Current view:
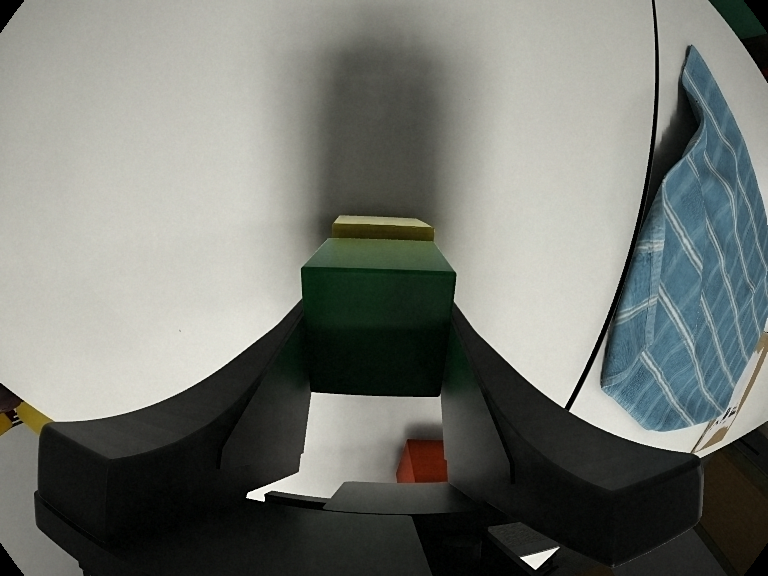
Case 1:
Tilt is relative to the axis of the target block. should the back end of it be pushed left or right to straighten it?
right
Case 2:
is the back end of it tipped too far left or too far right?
left
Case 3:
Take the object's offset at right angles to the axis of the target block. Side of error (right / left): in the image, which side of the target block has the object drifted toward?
Left
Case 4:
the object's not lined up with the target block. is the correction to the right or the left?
to the right
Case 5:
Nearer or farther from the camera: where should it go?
nearer
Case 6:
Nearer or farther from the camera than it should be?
farther
